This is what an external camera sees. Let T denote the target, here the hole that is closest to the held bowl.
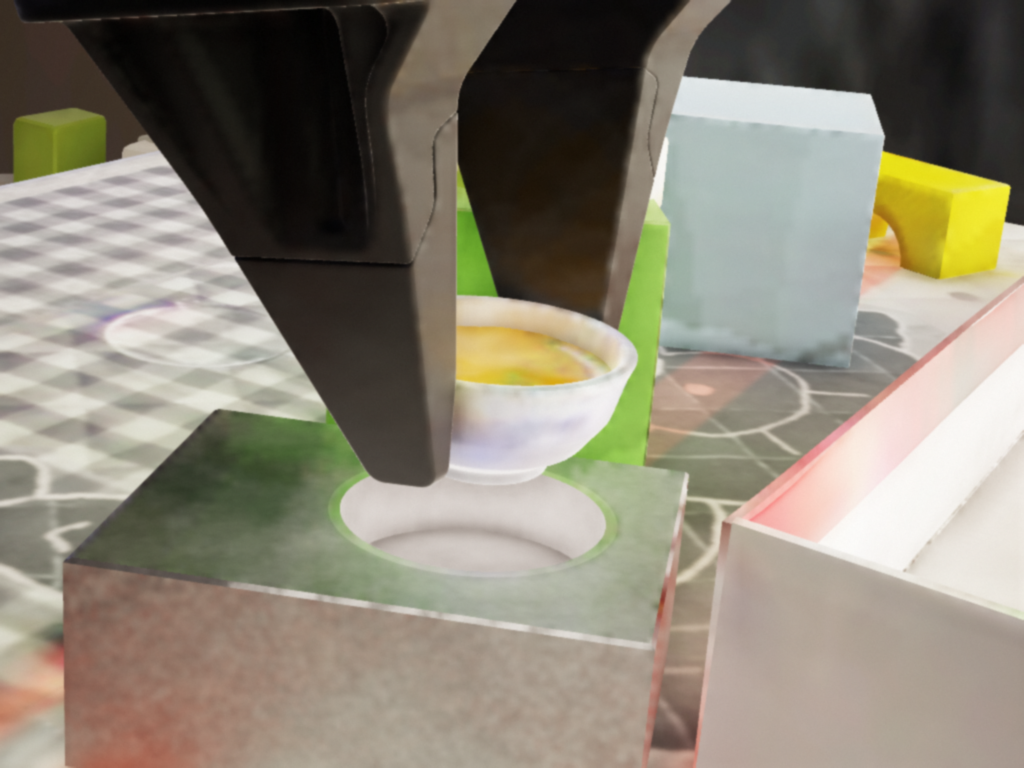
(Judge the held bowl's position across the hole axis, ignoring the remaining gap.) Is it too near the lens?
No

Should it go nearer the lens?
Yes

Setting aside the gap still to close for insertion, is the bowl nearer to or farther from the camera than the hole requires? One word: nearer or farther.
farther

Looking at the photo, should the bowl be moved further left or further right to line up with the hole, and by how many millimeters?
Further left, 0.8 mm
